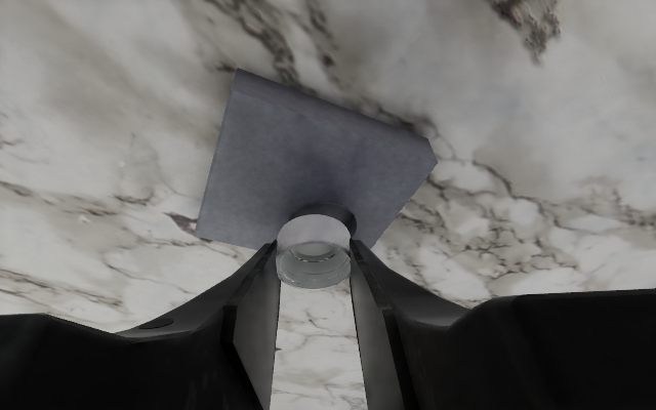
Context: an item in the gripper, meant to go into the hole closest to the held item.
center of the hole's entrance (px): x=321, y=227
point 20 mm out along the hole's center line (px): x=323, y=262

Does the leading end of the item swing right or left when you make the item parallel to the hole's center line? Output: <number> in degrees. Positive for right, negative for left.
+1

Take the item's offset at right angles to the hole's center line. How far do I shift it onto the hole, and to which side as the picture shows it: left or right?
3.5 mm to the right

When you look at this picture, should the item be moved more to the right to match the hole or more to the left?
right
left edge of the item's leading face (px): x=277, y=239
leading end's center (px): x=313, y=238
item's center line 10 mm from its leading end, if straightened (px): x=314, y=257
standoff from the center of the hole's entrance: 13.4 mm
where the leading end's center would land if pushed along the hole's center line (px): x=313, y=215
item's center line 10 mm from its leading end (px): x=314, y=257
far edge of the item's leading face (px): x=314, y=260
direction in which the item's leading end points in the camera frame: [-0.05, -0.68, 0.73]

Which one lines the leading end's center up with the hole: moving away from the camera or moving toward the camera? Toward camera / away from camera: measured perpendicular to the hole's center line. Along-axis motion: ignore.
away

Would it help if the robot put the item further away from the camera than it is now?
Yes
